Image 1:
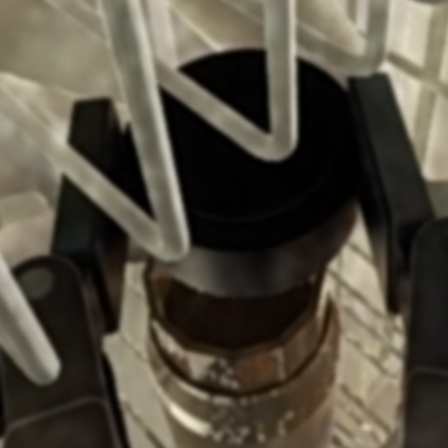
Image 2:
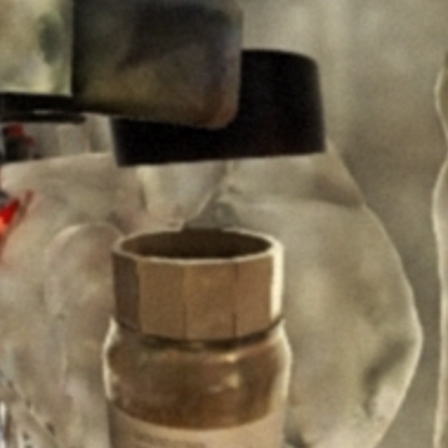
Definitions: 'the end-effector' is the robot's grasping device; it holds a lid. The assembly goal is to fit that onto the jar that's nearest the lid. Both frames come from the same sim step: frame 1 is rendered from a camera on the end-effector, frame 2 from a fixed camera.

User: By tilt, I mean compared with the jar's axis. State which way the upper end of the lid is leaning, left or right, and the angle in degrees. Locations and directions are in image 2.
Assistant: Left, 4 degrees
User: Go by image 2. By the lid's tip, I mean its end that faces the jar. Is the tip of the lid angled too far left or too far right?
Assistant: Too far right
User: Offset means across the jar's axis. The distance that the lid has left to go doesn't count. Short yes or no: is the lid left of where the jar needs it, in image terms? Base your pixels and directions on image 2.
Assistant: No
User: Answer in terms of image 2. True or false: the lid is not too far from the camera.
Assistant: True
